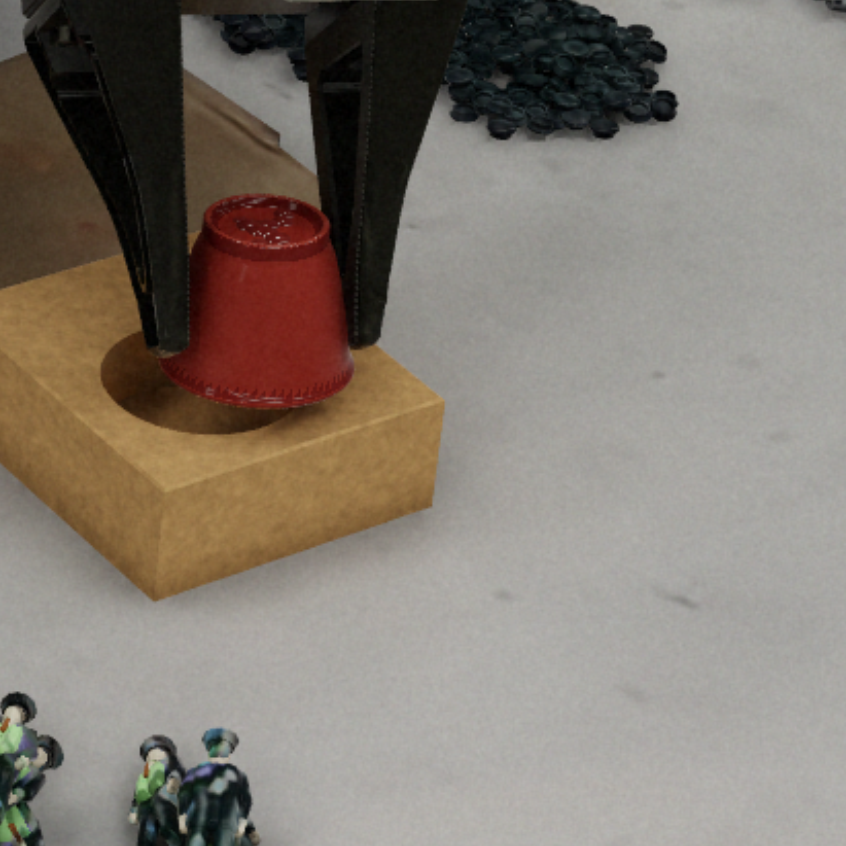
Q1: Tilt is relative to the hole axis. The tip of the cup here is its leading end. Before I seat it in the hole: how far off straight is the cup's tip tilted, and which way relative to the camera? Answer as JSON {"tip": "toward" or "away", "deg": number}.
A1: {"tip": "toward", "deg": 6.4}

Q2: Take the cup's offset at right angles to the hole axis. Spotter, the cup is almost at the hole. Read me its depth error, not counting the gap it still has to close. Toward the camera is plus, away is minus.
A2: +1.7 mm

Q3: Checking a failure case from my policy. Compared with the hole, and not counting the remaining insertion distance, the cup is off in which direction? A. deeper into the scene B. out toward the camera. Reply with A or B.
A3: B

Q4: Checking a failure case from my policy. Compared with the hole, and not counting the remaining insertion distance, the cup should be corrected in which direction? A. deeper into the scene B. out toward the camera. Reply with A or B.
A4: A

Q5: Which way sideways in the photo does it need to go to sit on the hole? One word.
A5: left

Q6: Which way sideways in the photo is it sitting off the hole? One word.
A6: right
